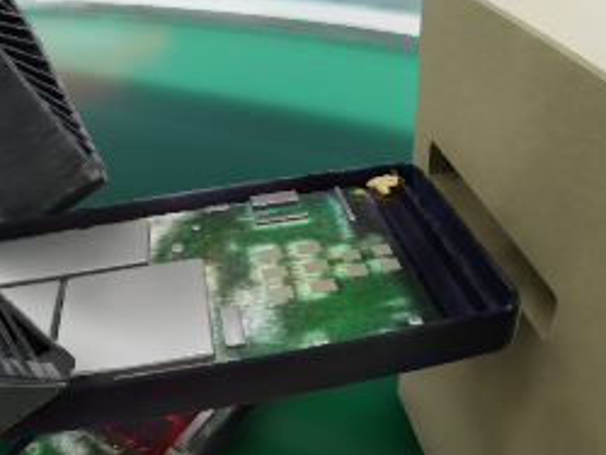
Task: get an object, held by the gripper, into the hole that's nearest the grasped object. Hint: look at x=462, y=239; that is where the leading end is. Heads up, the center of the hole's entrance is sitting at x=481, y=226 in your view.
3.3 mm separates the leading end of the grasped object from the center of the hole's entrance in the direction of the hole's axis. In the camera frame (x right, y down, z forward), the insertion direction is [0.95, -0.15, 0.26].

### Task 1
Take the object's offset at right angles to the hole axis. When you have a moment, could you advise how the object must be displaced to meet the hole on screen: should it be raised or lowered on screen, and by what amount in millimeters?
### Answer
Raised, 2 mm

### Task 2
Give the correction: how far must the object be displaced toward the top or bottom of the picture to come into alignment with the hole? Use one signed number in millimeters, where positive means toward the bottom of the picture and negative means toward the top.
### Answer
-2 mm

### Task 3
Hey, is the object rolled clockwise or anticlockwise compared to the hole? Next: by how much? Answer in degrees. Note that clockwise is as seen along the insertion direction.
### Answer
3° anticlockwise

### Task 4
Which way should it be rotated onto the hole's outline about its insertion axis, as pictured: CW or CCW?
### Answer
CW

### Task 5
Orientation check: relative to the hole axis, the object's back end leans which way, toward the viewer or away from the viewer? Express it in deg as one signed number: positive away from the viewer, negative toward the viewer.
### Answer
0
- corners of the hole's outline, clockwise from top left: x=430, y=138, x=558, y=298, x=546, y=344, x=427, y=178
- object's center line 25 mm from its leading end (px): x=322, y=263
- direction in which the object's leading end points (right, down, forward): [0.95, -0.15, 0.26]
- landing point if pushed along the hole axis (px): x=479, y=236
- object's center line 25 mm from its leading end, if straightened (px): x=322, y=263
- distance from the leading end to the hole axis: 2 mm
